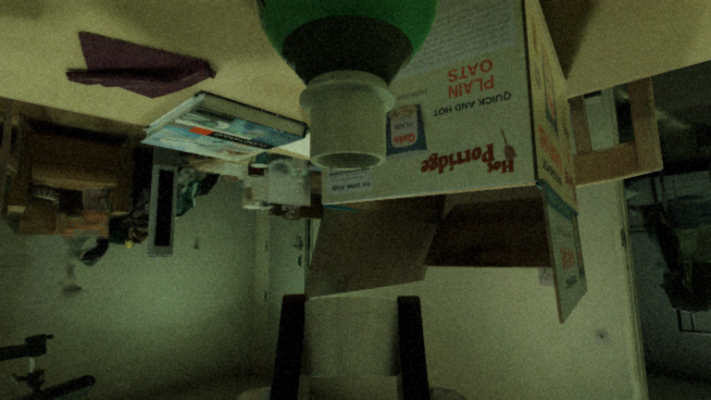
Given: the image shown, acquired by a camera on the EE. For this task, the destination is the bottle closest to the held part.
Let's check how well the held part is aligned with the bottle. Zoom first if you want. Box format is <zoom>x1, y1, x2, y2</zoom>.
<zoom>100, 10, 490, 400</zoom>
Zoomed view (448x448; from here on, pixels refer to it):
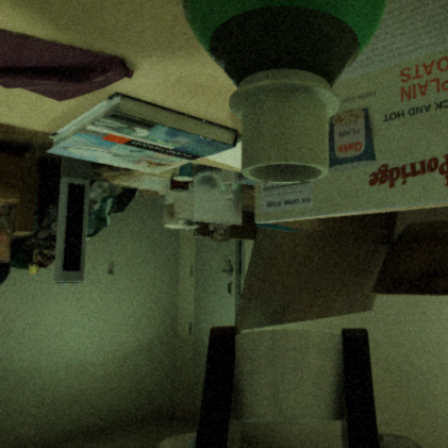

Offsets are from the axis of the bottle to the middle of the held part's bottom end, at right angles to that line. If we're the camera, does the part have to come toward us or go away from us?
toward us

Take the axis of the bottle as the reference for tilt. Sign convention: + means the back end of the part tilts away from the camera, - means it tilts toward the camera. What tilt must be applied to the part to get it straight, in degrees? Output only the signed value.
+16

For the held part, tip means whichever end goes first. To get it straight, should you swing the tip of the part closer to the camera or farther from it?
closer
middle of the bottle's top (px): (285, 173)
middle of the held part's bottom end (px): (289, 337)
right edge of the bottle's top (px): (329, 173)
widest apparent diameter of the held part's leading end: 110 px
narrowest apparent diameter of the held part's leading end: 16 px
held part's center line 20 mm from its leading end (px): (288, 416)
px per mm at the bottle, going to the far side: 0.8
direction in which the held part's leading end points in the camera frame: [0.00, -0.92, 0.40]
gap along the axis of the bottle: 46.3 mm
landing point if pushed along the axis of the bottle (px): (287, 176)
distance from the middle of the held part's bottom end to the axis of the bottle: 3.2 mm
